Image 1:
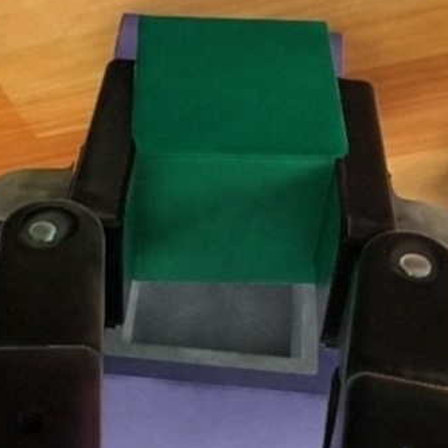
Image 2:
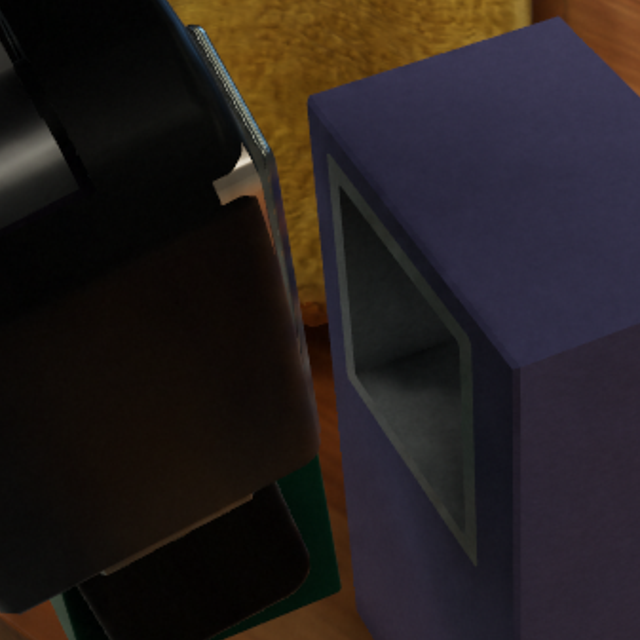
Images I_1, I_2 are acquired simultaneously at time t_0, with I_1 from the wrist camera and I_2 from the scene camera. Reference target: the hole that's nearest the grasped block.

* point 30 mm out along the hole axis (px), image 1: (229, 161)
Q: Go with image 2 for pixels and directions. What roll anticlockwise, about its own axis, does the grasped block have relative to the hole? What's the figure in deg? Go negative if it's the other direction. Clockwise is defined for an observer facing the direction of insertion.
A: 6
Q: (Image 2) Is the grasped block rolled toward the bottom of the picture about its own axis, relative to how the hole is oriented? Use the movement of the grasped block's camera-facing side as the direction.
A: no
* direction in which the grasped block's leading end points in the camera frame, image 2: [0.90, -0.35, 0.26]
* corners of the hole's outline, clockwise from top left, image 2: (338, 182), (459, 343), (465, 537), (355, 374)
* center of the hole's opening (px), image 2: (402, 360)
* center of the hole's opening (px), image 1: (217, 275)
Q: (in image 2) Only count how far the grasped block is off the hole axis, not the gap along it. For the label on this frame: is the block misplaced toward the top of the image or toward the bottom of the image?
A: Bottom
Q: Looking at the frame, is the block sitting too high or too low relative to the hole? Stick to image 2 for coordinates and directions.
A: Too low
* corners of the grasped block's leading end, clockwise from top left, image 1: (138, 145), (304, 149), (321, 286), (131, 283)
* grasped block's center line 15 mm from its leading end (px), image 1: (230, 148)
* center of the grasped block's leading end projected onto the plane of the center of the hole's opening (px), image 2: (402, 371)
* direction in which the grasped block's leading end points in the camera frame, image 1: [-0.06, 0.70, 0.72]
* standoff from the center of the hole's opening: 15.7 mm
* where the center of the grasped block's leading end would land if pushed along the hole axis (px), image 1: (218, 267)
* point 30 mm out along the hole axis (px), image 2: (151, 452)
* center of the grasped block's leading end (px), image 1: (224, 211)
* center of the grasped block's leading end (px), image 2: (274, 418)
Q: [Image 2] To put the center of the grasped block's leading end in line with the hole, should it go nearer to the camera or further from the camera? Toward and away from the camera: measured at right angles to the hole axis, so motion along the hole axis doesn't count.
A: nearer
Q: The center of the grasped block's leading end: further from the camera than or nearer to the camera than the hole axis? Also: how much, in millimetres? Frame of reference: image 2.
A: 1.3 mm further
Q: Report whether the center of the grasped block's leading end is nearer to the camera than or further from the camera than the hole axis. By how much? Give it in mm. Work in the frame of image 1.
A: 1.8 mm further
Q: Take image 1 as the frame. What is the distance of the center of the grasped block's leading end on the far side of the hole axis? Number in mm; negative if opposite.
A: 1.8
